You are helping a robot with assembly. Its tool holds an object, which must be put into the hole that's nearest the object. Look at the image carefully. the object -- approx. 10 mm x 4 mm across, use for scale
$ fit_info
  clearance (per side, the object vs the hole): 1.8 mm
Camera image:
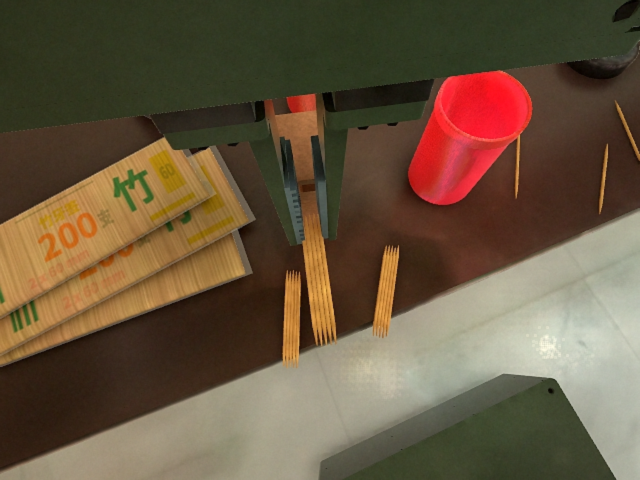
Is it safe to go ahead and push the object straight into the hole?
No. Move the object 3.7 mm right. Then push it straight in.
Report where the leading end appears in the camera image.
(309,214)
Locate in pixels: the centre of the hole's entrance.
(313,187)
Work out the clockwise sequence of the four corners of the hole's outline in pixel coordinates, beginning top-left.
(299,185), (327,182), (327,189), (300,192)
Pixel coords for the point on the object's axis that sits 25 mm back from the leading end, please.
(315,264)
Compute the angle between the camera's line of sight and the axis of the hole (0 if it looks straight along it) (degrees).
62
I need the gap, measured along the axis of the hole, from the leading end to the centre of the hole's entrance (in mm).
13.9
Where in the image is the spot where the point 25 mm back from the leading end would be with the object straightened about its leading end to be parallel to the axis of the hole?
(315,264)
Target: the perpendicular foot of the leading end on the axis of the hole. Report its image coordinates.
(317,213)
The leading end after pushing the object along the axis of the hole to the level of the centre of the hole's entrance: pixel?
(306,189)
